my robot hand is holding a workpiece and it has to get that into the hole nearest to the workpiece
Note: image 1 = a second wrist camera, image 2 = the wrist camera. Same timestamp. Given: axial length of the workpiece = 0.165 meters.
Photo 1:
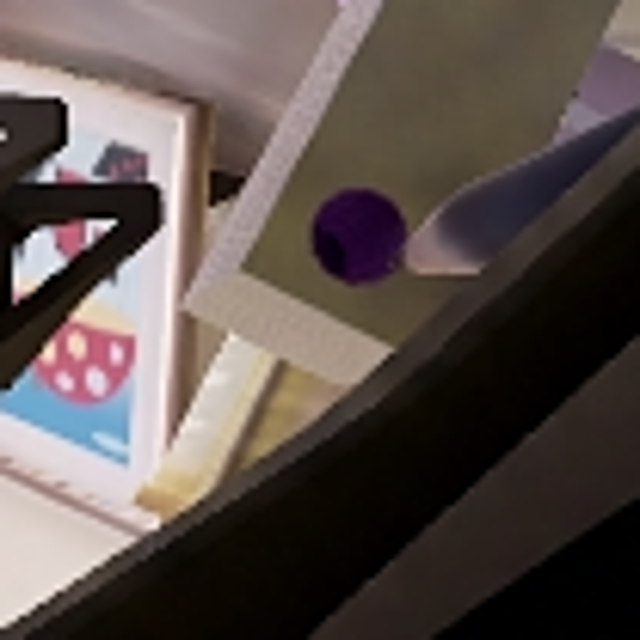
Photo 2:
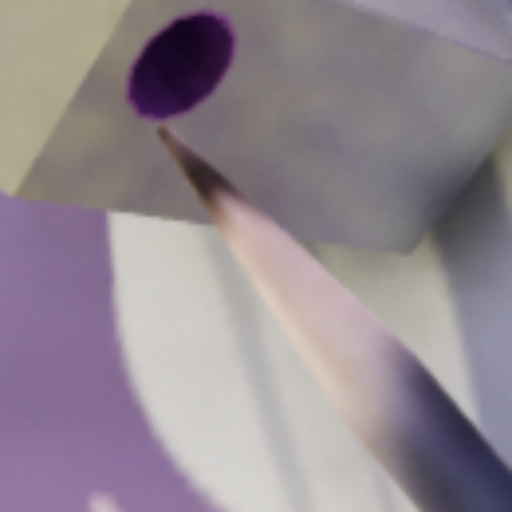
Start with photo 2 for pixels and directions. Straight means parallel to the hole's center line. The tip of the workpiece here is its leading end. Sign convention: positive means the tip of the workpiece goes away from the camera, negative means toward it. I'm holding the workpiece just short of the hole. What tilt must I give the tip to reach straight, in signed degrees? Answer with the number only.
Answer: 3

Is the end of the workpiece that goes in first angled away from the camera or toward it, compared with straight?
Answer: toward

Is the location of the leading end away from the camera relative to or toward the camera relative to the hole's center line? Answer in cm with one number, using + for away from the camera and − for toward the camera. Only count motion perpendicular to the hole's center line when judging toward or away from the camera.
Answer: 0.0

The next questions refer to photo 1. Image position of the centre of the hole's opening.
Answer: (360, 236)

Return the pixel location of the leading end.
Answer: (394, 264)

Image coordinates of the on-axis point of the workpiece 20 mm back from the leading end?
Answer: (471, 233)

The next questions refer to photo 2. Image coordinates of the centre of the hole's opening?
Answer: (182, 66)

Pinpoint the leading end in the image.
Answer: (162, 129)

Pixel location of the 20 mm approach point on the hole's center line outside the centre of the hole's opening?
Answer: (382, 298)

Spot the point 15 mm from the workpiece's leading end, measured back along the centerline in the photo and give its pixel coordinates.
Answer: (313, 309)

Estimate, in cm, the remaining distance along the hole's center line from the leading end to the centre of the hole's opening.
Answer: 0.2 cm

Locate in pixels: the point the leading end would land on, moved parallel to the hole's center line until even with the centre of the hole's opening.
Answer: (143, 107)

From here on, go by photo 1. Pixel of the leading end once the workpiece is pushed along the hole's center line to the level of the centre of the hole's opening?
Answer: (389, 266)

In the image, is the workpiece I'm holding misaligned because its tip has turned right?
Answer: No

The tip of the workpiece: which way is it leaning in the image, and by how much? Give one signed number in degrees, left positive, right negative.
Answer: 3°

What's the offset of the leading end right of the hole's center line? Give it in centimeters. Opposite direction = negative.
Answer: 0.3
